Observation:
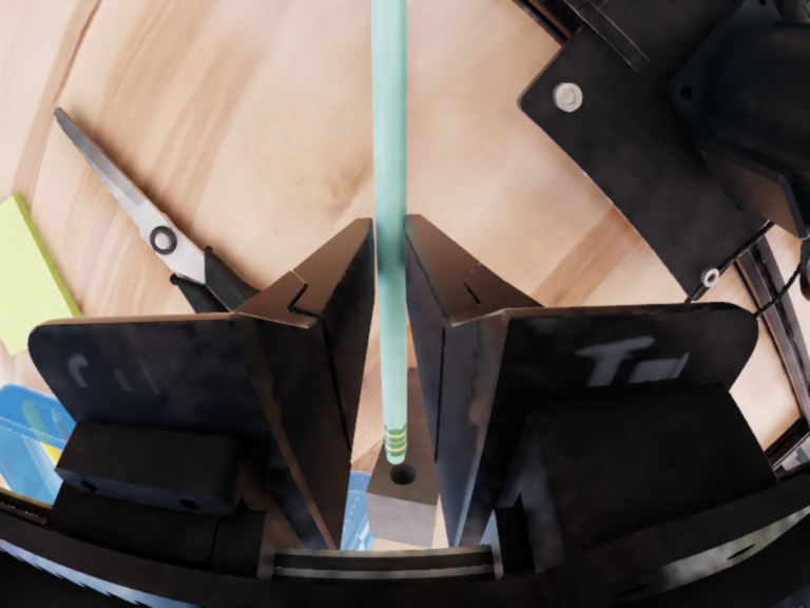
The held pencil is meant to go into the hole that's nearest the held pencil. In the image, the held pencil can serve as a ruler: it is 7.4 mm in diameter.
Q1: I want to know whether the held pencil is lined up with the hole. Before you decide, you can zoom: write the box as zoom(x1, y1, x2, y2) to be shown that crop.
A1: zoom(320, 410, 430, 520)
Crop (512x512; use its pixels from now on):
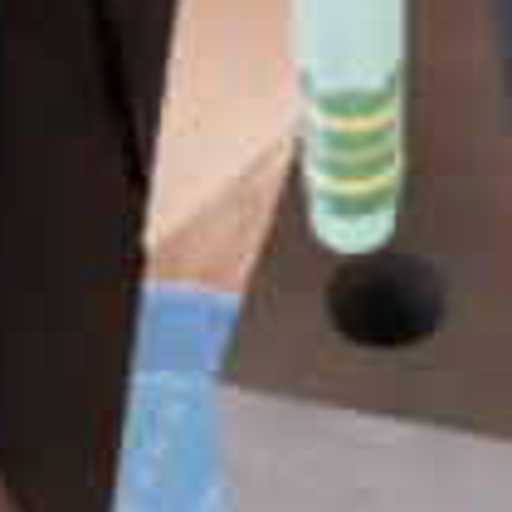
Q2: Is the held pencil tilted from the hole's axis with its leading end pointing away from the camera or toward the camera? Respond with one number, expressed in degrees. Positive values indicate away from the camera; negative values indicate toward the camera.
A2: -1
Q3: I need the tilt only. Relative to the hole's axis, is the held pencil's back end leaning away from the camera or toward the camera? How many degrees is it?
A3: Away, 1 degree
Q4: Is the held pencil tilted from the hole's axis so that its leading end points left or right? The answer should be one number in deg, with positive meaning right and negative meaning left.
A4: 0
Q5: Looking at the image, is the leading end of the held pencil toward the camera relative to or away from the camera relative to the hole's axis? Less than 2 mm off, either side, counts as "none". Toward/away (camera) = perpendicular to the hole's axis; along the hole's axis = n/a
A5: none
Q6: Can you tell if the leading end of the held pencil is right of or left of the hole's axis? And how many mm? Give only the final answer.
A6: Left, 2.5 mm
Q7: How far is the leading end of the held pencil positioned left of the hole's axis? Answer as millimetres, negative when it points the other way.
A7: 2.5
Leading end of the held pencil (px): (353, 226)
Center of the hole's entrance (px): (386, 298)
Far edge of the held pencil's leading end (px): (353, 194)
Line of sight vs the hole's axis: 35 degrees
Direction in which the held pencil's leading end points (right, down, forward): [0.00, 0.86, 0.51]
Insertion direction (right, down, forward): [-0.01, 0.85, 0.52]
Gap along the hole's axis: 9.5 mm
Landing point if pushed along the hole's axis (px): (354, 296)
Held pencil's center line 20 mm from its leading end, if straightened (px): (351, 52)
